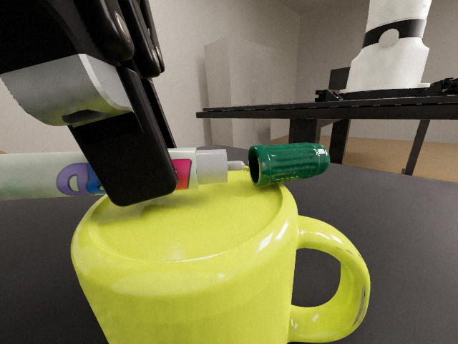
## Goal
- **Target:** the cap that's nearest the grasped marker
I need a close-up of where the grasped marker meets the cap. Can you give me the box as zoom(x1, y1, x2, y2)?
zoom(150, 100, 280, 230)
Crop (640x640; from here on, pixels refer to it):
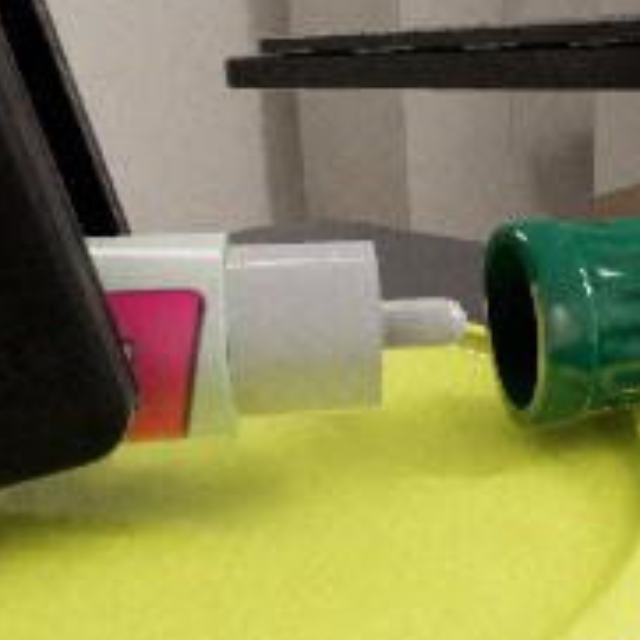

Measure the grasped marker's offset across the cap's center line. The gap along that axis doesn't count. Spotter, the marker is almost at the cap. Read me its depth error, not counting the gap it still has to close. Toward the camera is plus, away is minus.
+6.1 mm

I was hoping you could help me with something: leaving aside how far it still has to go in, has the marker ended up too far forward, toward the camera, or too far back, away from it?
forward

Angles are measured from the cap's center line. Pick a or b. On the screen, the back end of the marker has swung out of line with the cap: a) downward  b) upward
b

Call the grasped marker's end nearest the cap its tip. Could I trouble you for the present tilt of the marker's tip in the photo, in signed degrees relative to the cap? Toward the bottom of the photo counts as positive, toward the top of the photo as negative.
+4°

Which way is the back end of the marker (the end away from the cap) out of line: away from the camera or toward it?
Away from the camera

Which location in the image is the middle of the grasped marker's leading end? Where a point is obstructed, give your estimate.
[466, 322]

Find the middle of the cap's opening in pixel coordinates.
[510, 326]

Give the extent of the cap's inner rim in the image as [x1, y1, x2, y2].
[487, 243, 538, 409]

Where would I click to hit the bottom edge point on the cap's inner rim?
[520, 409]

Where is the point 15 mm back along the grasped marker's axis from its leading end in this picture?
[281, 330]

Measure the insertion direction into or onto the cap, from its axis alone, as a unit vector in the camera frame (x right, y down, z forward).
[0.98, -0.11, 0.14]

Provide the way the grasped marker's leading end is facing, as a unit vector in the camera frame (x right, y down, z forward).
[0.99, -0.05, 0.10]

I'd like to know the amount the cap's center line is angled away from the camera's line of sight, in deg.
74

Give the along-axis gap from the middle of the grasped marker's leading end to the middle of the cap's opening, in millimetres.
5.4

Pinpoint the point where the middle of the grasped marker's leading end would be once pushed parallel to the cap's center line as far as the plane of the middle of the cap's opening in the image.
[530, 315]

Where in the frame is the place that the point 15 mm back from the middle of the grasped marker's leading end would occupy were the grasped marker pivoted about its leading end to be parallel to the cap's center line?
[282, 343]
